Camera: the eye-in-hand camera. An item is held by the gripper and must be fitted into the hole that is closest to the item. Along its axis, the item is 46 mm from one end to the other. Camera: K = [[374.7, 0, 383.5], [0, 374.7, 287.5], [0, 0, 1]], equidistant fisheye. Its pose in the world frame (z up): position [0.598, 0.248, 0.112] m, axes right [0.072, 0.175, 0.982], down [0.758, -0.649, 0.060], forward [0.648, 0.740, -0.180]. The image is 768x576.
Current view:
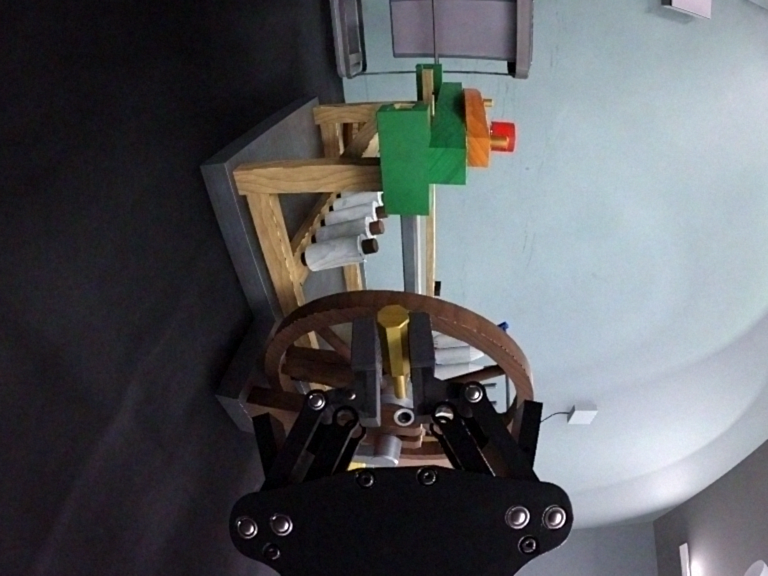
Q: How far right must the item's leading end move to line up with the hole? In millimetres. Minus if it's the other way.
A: 0

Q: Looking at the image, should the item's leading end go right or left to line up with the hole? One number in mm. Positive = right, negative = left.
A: 0

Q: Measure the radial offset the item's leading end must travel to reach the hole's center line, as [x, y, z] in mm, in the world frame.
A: [0.0, 2.4, -0.3]

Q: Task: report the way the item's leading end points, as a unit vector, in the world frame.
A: [1.00, 0.01, 0.01]

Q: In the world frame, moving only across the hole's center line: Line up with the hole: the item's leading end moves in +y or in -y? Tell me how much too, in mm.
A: +y, 2 mm

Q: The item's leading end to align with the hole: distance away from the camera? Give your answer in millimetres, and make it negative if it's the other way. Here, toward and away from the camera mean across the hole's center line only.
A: 2

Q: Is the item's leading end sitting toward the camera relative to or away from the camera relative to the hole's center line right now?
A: toward

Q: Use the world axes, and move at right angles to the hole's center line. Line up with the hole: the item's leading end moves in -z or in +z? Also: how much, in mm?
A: 0 mm

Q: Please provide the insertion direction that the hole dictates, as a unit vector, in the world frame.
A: [1.00, 0.00, 0.03]
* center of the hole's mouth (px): [404, 417]
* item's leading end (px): [400, 395]
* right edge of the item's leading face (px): [406, 394]
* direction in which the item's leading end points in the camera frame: [0.09, 0.75, 0.65]
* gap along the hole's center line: 22 mm
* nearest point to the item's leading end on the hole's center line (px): [400, 390]
